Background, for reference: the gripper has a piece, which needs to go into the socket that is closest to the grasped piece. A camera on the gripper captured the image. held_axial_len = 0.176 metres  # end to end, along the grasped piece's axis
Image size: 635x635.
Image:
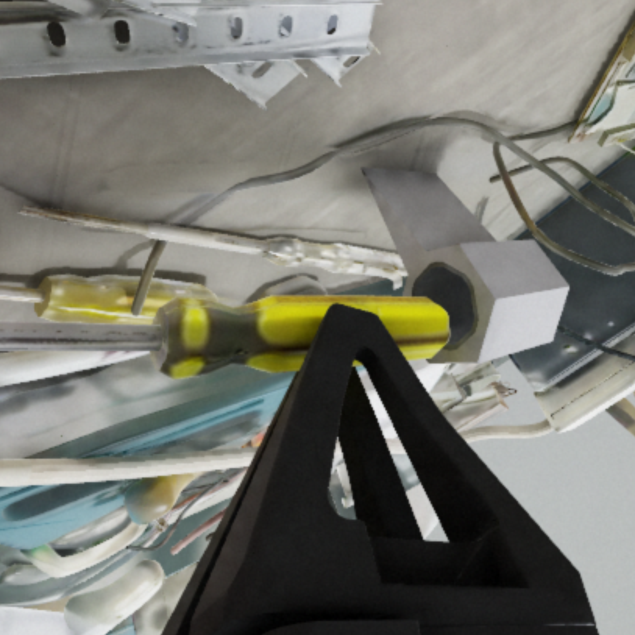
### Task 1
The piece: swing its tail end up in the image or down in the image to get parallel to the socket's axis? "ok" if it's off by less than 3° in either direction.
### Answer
down
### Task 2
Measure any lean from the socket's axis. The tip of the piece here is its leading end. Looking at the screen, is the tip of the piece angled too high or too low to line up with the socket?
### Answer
Too low
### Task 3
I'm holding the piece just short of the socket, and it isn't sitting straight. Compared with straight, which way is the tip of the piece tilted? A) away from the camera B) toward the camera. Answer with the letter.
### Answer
B
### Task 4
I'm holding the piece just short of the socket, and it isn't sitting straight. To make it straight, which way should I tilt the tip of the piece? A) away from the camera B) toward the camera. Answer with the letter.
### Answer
A
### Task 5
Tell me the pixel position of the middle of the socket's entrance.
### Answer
(443, 305)
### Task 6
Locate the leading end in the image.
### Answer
(439, 327)
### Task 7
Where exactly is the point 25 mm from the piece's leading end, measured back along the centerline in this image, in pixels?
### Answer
(378, 328)
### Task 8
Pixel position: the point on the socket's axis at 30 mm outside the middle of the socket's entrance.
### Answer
(376, 316)
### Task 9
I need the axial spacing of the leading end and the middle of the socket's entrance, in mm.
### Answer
3.3
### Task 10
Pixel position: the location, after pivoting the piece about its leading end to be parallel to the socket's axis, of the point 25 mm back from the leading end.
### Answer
(383, 339)
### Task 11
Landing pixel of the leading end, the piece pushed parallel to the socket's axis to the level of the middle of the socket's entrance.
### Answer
(445, 326)
